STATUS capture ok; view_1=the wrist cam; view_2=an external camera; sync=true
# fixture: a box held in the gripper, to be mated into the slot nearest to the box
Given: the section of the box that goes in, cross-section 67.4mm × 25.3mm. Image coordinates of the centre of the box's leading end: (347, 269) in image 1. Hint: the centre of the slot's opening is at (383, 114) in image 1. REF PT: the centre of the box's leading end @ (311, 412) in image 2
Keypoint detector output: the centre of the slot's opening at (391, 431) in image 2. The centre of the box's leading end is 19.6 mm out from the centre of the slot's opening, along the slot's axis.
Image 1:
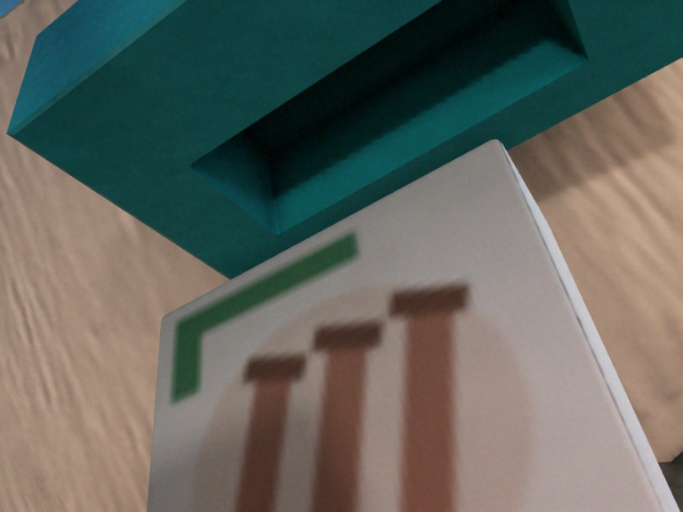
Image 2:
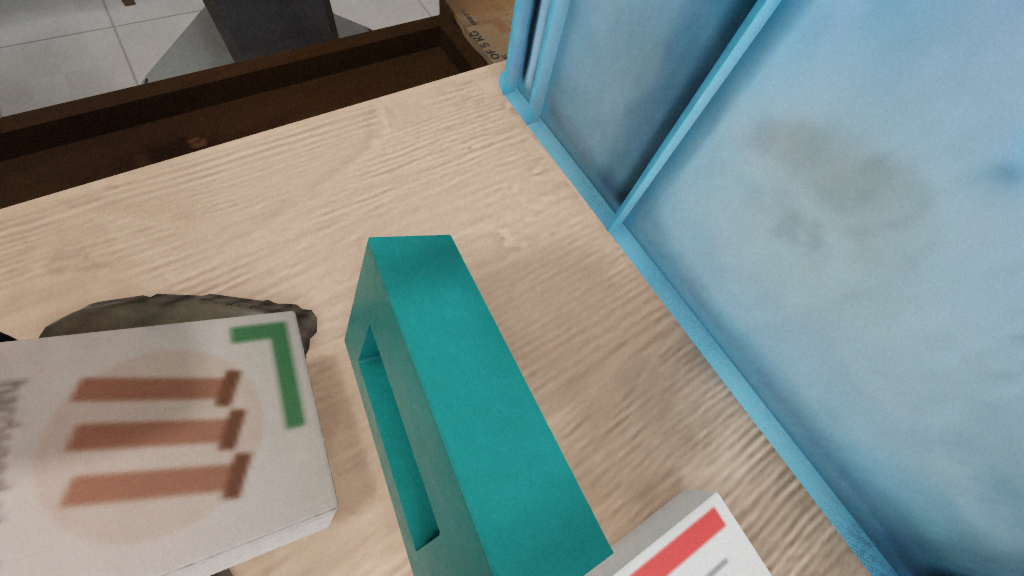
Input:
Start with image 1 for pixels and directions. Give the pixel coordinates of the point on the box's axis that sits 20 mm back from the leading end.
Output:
(365, 369)

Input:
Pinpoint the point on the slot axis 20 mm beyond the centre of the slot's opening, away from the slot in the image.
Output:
(407, 195)

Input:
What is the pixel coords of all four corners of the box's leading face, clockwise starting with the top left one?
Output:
(158, 316), (496, 133), (548, 220), (246, 362)

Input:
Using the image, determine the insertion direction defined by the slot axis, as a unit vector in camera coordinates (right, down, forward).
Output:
[-0.14, -0.77, 0.62]

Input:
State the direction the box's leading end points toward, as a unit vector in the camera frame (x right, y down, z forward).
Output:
[-0.14, -0.77, 0.62]

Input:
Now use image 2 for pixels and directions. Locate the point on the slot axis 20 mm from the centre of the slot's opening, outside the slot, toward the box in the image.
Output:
(325, 453)

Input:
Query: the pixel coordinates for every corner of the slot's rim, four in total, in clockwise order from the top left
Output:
(369, 323), (440, 534), (416, 552), (358, 361)

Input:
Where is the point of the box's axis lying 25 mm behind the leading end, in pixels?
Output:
(218, 436)

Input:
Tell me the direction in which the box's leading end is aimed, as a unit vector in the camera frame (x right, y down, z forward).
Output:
[0.80, -0.10, 0.59]

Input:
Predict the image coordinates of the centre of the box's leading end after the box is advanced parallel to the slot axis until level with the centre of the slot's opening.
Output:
(371, 396)

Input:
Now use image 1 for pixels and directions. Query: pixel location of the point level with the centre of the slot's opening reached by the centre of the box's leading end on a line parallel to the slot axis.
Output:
(333, 192)

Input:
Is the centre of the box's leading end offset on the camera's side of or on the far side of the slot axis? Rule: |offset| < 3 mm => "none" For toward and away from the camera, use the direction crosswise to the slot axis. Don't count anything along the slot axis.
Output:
Far side

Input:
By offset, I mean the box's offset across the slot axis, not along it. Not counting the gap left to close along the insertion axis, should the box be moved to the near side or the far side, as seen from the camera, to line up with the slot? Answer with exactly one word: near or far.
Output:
near

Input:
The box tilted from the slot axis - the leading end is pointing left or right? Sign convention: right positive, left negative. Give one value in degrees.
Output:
0

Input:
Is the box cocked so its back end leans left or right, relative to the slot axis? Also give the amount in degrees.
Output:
0 deg

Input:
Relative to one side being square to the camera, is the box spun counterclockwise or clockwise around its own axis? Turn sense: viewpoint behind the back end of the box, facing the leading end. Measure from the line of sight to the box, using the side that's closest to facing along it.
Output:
Counterclockwise
